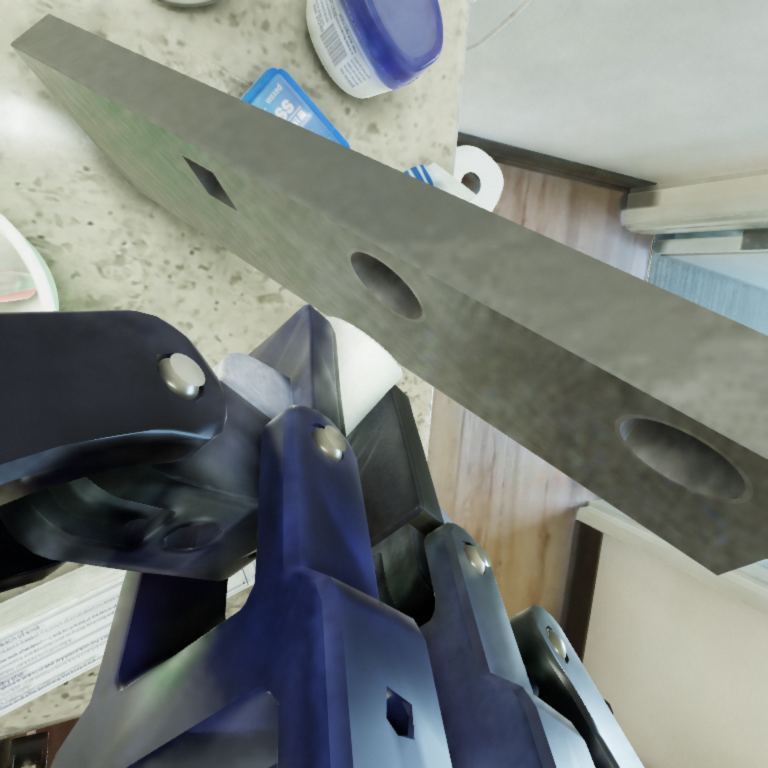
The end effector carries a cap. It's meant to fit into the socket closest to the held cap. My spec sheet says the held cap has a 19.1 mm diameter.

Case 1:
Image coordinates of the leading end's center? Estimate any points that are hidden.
x=364, y=345
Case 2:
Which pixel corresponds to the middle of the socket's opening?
x=385, y=287
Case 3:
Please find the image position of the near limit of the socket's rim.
x=396, y=273
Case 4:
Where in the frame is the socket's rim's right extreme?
x=419, y=318
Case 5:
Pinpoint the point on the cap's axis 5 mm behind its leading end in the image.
x=349, y=365
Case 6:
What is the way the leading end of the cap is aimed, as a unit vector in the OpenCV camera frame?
[0.59, -0.79, 0.18]
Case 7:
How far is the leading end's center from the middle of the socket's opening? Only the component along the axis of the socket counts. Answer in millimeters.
14 mm
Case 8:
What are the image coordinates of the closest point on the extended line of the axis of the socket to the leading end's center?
x=342, y=334
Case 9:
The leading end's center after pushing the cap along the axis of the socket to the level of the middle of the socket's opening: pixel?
x=409, y=295
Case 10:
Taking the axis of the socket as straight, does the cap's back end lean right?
yes
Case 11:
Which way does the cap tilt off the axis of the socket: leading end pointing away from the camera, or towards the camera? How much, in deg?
1 deg towards
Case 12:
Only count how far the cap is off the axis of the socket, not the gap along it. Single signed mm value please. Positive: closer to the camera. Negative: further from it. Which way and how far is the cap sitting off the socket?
6
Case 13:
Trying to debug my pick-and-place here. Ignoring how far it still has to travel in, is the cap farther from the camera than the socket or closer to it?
Closer
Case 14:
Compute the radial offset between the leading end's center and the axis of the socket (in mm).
8
